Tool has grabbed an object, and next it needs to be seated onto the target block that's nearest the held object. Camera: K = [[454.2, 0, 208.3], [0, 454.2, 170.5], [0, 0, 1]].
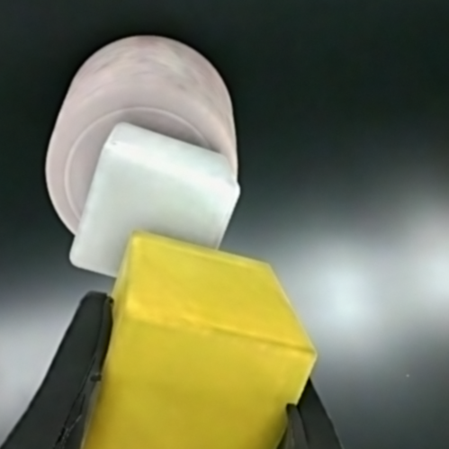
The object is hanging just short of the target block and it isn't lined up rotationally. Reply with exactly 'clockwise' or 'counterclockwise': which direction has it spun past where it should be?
counterclockwise
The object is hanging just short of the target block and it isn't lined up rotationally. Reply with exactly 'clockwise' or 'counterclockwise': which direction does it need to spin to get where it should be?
clockwise
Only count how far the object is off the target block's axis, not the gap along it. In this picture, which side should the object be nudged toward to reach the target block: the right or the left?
It should be nudged toward the left.
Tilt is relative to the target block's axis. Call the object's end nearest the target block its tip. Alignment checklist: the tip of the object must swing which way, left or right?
right
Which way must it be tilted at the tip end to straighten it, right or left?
right
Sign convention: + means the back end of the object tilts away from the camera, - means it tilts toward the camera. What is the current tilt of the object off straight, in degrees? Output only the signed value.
-2.8
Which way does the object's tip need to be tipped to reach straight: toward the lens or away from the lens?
Toward the lens, by 2.8°.
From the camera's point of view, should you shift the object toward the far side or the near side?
The near side
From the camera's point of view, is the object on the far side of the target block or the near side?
The far side
